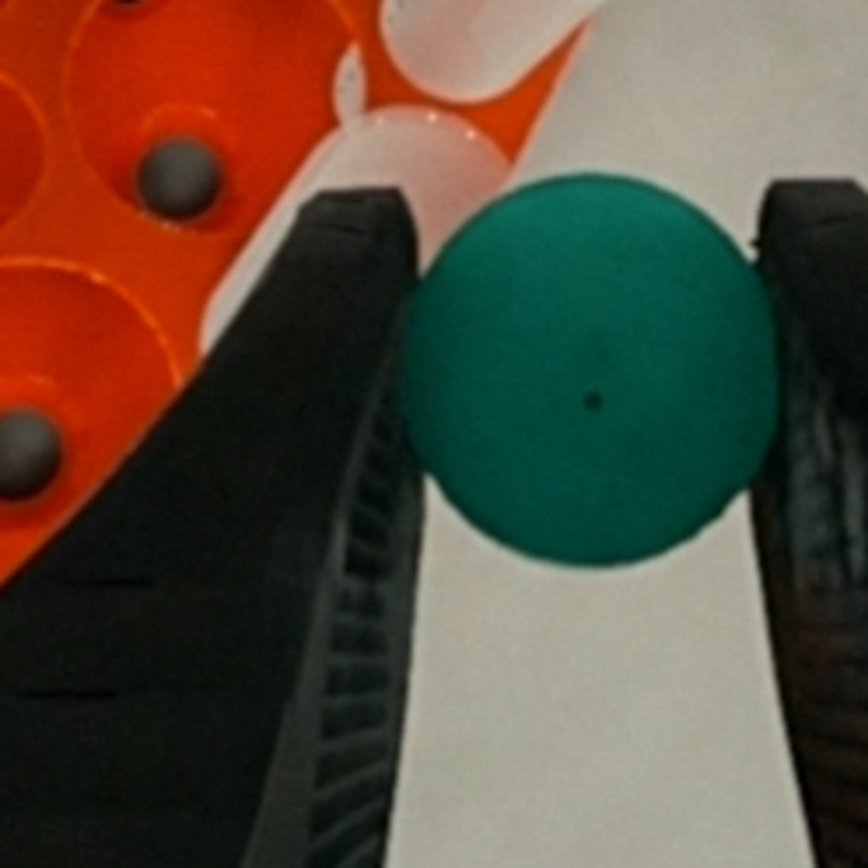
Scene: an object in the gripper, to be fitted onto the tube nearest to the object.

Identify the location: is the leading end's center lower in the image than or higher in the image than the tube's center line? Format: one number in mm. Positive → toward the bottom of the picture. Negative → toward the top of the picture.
+11.4
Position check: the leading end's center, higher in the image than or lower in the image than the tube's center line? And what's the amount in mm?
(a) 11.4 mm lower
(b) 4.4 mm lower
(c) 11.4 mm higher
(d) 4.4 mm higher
a
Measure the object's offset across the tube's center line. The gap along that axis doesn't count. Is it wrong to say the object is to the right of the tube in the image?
No
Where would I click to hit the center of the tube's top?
(410, 226)
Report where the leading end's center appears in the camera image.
(588, 378)
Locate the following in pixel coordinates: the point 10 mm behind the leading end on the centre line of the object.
(591, 362)
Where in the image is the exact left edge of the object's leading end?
(406, 377)
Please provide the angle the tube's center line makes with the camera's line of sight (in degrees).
14
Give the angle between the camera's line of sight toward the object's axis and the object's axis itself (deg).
5
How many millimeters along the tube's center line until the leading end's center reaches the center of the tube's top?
Can't tell exactly when looking along the axis: probably 16 to 31 mm. A side view would help.
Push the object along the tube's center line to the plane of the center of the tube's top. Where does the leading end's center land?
(518, 402)
